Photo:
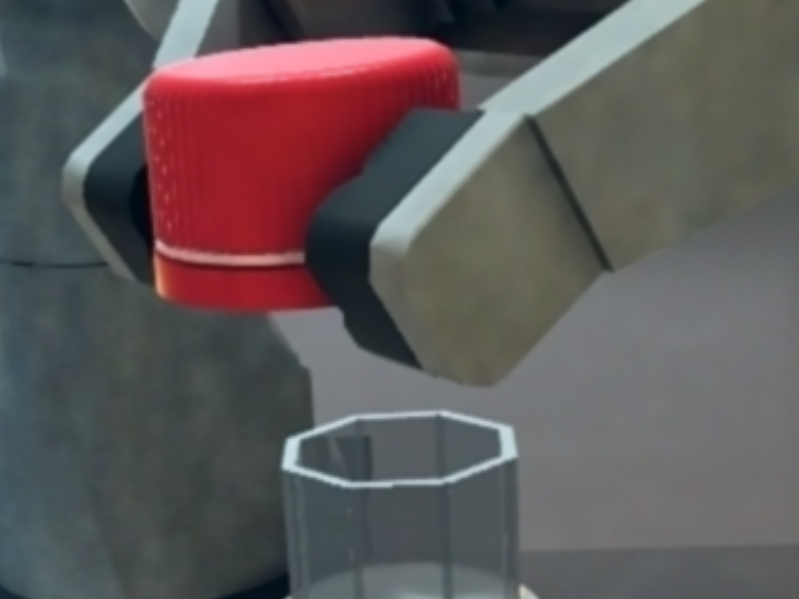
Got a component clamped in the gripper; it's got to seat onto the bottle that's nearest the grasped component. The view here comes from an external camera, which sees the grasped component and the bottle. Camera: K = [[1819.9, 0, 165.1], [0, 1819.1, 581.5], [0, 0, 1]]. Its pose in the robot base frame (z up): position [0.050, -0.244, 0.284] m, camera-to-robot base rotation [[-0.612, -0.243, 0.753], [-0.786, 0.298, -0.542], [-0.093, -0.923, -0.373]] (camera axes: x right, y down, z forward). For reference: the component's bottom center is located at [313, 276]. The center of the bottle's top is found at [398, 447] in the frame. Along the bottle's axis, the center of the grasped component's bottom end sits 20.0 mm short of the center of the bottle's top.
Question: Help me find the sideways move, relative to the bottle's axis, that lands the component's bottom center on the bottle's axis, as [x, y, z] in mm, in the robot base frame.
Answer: [-2.1, -8.6, 0.0]
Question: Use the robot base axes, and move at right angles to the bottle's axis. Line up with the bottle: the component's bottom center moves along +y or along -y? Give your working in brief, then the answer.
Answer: Move right ≈ 7.8 mm, along [-0.68, -0.74, 0.00]
Move to the far side ≈ 4.3 mm, along [0.74, -0.68, 0.00]
y: 7.8 × -0.74 + 4.3 × -0.68 = -8.7 mm
Final answer: -y
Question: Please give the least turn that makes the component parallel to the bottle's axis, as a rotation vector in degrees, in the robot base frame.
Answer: [0, -1, 0]
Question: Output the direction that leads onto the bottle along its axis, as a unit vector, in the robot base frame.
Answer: [0.00, 0.00, -1.00]
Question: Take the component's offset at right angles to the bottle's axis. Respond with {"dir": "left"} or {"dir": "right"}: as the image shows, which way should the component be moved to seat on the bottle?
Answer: {"dir": "right"}
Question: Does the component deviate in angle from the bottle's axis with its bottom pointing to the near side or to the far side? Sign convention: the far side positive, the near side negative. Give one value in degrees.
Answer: 0
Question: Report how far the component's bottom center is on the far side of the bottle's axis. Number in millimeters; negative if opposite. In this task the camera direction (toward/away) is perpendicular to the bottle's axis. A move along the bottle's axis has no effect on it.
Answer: -4.3
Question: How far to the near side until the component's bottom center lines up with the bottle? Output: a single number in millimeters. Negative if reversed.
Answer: -4.3
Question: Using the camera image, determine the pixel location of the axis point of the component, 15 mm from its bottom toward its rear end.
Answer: [302, 125]
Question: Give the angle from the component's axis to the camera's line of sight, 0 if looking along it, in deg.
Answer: 78
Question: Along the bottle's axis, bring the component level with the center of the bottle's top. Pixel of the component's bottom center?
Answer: [325, 464]
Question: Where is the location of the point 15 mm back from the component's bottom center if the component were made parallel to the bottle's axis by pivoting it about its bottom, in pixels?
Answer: [303, 125]
